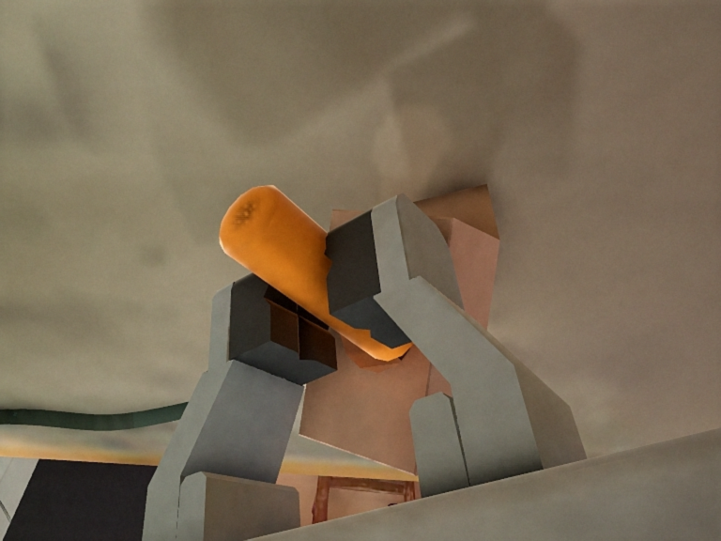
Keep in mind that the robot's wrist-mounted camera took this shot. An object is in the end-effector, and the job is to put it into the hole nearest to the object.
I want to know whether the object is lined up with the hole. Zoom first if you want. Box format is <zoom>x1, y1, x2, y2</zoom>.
<zoom>230, 120, 580, 470</zoom>
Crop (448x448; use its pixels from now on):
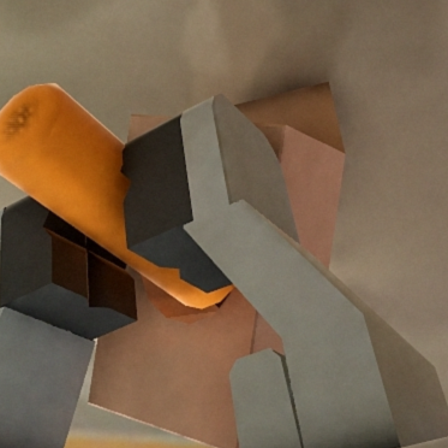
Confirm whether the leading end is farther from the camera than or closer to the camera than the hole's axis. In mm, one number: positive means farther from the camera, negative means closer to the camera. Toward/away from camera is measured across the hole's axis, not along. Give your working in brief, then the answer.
Leading end at (212, 274), hole at (185, 268)
Gap along the axis ≈ 2.5 mm
Pushed straight in, it lands at (219, 274)
Its miss has a component of 33.3 px closer to the camera
Scale that way ≈ 5.36 px/mm
Offset = 33.3 / 5.36 = 6.2 mm
=> -6.2
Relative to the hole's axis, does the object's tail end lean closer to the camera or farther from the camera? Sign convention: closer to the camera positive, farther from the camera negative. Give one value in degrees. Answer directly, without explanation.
-9
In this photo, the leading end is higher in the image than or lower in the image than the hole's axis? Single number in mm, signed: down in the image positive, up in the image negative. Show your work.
Leading end at (212, 274), hole at (185, 268)
Gap along the axis ≈ 2.5 mm
Pushed straight in, it lands at (219, 274)
Its miss has a component of 5.8 px down in the image
Scale that way ≈ 6.09 px/mm
Offset = 5.8 / 6.09 = 1.0 mm
=> 1.0
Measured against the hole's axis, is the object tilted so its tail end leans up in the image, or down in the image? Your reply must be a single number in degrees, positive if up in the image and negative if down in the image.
26
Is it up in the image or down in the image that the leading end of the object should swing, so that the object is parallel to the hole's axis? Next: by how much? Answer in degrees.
Up, 26°
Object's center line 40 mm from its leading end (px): (36, 135)
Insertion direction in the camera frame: [0.51, 0.09, 0.86]
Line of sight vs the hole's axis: 29°
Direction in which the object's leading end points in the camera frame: [0.58, 0.50, 0.64]
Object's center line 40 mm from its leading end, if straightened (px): (48, 278)
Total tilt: 27°
